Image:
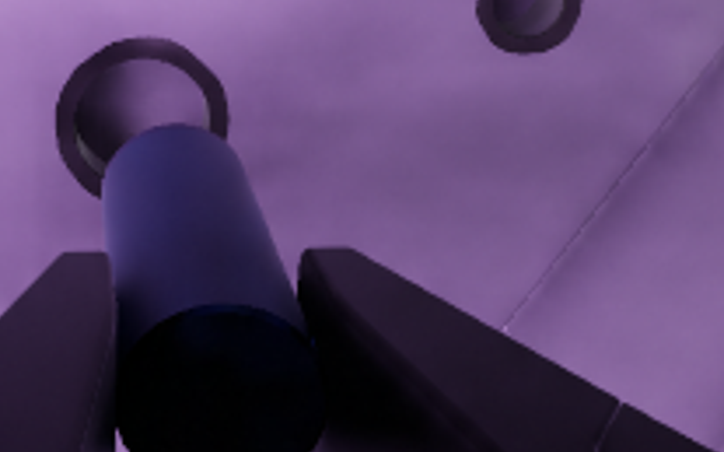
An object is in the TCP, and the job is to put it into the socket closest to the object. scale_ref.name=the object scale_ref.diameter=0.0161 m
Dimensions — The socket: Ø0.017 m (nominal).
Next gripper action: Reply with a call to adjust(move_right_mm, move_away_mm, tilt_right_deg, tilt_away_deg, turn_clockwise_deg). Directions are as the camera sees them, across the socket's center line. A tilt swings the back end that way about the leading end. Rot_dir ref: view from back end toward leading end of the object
adjust(-2.0, -1.6, 0, 1, 0)
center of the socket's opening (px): x=142, y=125
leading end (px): x=174, y=193
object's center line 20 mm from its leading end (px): x=189, y=260
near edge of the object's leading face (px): x=159, y=124
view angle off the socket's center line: 17°
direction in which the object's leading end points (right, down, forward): [0.02, -0.30, 0.95]
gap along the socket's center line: 22.2 mm
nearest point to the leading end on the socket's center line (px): x=153, y=183
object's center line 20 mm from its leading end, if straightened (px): x=191, y=262
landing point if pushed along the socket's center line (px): x=160, y=134
